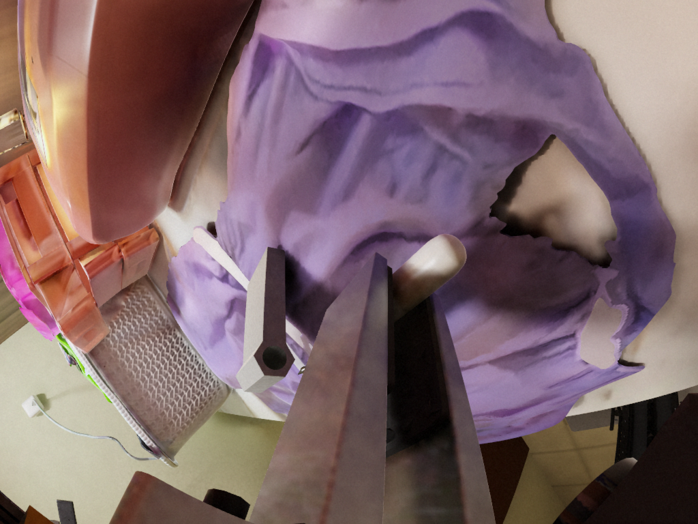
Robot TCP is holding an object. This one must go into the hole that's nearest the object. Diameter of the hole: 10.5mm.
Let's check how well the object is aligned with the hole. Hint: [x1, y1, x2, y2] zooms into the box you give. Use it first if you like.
[250, 310, 370, 430]
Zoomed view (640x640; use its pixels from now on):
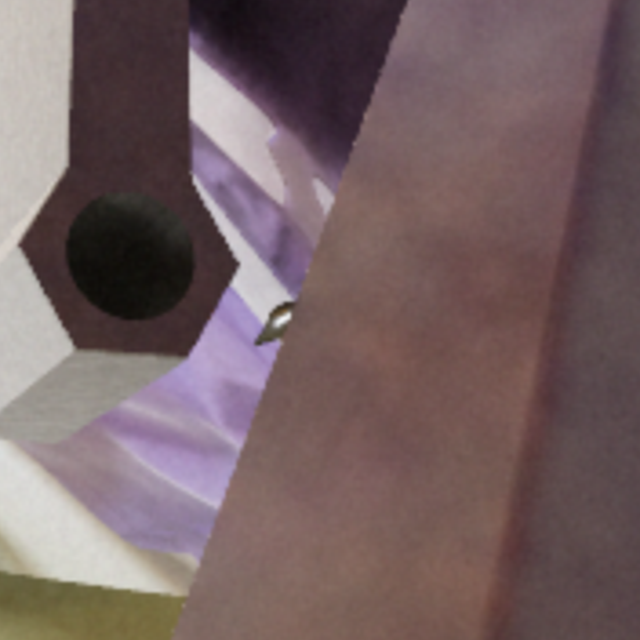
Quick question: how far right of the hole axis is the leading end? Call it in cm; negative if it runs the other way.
1.0
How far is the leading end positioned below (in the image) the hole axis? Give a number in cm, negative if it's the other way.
0.6
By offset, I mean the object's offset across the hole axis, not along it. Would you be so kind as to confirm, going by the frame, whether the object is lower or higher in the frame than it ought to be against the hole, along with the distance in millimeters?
Lower, 6 mm
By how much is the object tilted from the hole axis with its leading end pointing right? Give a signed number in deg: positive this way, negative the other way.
-5
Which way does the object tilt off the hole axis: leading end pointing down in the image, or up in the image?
Down
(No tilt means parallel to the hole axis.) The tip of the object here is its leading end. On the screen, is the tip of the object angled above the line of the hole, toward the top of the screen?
No
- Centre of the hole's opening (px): (131, 255)
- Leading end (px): (255, 344)
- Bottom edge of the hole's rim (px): (125, 319)
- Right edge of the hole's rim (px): (194, 267)
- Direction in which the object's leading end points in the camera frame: [-0.53, 0.57, 0.62]
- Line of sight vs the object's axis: 32°
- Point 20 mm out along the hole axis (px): (210, 183)
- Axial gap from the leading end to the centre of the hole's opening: 0.3 cm
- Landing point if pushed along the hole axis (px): (243, 351)
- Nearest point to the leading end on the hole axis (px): (140, 246)
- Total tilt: 9°
